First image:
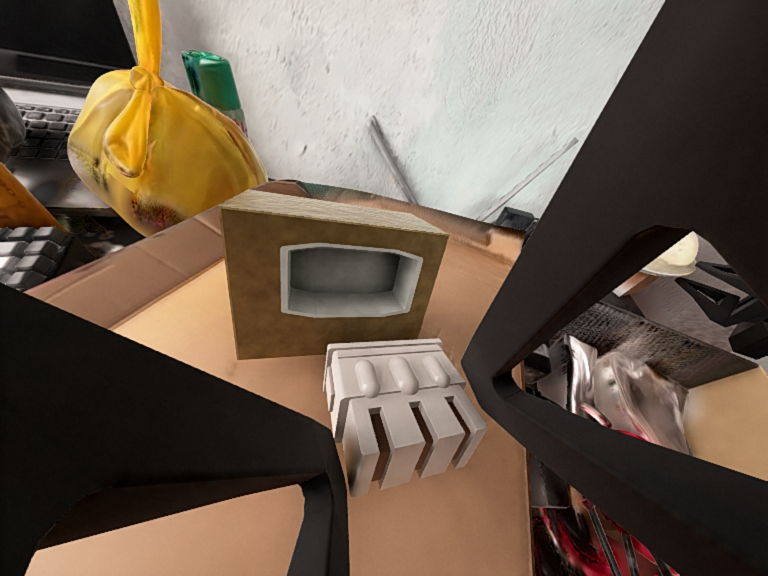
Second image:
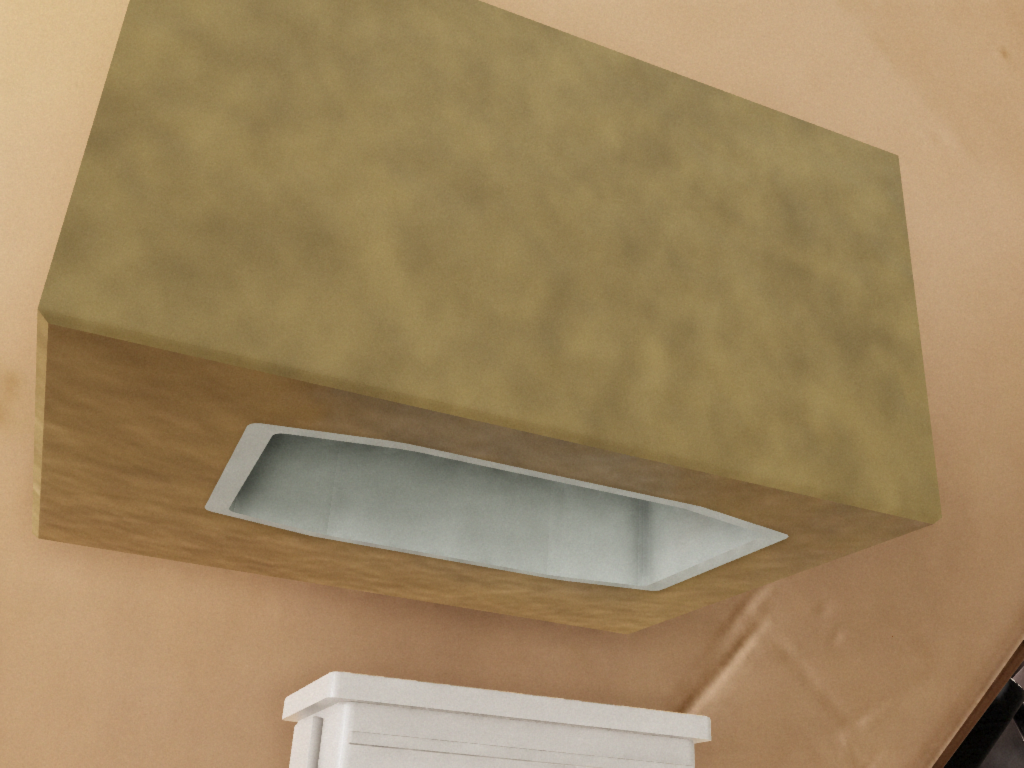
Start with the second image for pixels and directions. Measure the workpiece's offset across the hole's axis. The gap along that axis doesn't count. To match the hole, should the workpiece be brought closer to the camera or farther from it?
Closer

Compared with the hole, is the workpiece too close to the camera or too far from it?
Too far

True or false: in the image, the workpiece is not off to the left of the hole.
True

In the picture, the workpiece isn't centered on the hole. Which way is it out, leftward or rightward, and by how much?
Rightward, 2 mm

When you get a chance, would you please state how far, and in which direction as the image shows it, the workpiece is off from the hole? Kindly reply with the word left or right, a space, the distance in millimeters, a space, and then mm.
right 2 mm
